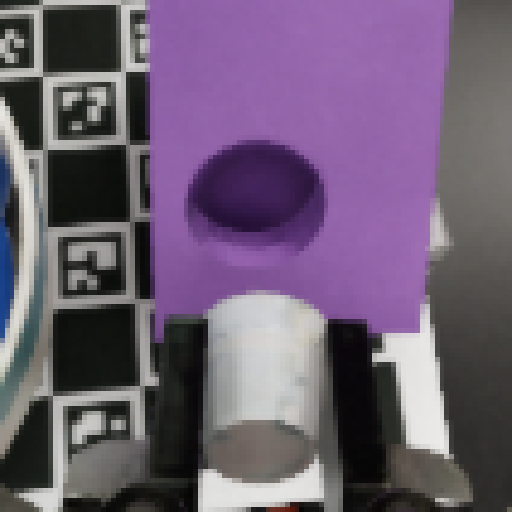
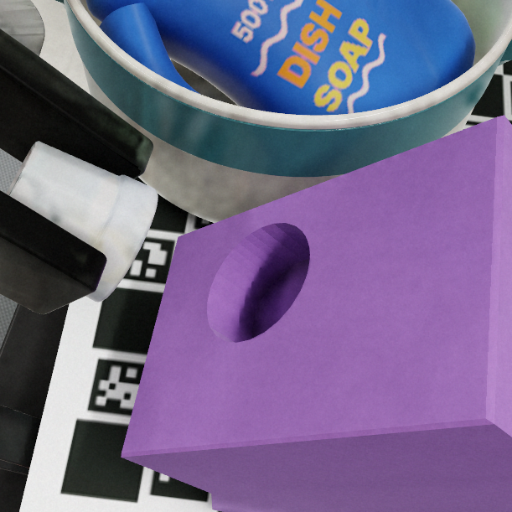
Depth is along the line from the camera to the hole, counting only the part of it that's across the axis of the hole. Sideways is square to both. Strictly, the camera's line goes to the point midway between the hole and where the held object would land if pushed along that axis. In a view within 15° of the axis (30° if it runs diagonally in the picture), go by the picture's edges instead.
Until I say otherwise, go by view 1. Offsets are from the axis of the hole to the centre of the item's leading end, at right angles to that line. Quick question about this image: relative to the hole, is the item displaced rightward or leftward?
It's displaced leftward.
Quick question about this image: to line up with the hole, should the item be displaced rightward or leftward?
It should be displaced rightward.
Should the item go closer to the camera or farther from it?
Closer
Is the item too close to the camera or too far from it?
Too far
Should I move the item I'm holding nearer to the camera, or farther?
I should move it nearer.
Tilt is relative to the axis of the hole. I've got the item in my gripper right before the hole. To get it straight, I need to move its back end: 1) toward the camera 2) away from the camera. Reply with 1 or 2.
1
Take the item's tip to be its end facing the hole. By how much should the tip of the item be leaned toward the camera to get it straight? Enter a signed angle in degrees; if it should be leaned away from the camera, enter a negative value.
-15°
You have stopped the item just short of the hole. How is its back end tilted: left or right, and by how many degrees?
Left, 6°
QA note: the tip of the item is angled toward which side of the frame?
Right
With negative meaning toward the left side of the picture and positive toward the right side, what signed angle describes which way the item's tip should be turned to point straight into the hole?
-6°
